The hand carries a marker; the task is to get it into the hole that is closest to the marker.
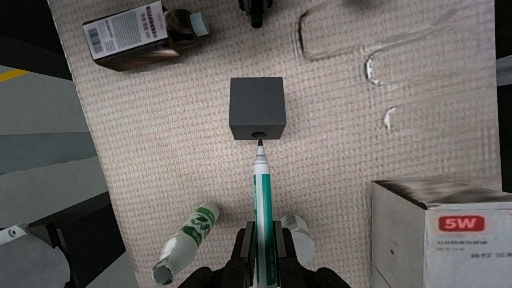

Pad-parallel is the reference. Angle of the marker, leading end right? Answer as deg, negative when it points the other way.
0
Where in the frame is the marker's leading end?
(260, 138)
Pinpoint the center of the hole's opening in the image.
(258, 134)
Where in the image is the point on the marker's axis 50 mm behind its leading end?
(262, 190)
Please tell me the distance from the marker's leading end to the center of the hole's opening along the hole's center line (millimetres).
7.1 mm
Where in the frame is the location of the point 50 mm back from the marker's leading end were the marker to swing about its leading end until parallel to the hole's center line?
(261, 190)
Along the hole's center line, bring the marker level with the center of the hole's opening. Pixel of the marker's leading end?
(259, 132)
